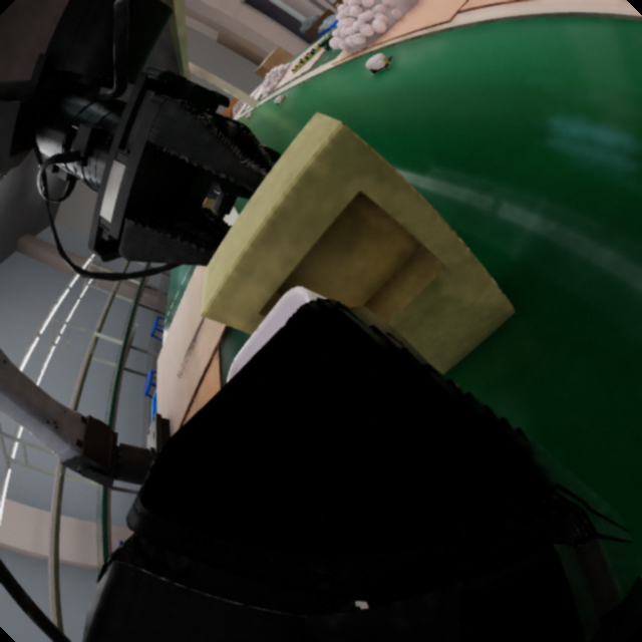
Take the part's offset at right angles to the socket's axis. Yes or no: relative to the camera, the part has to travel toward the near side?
Yes
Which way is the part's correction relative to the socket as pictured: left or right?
Right
